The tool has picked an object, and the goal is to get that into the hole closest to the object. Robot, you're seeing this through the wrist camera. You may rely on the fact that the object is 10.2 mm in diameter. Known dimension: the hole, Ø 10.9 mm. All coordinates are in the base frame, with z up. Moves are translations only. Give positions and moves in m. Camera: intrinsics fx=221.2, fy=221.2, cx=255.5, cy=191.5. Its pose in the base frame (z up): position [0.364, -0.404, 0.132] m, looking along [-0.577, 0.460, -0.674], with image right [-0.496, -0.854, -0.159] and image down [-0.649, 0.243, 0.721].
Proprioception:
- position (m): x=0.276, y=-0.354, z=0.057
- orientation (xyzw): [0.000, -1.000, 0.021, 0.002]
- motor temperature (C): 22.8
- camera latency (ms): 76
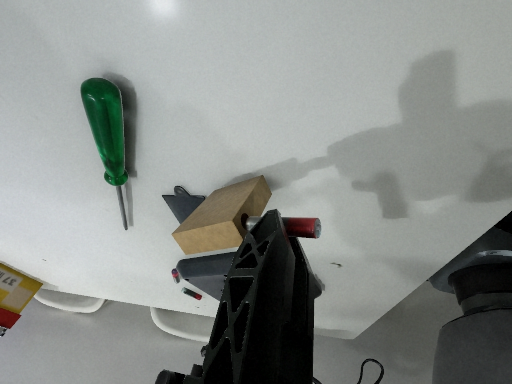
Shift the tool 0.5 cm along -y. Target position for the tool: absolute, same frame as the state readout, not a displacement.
x=0.276, y=-0.359, z=0.057
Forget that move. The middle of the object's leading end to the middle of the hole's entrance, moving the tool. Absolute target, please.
x=0.276, y=-0.350, z=0.053
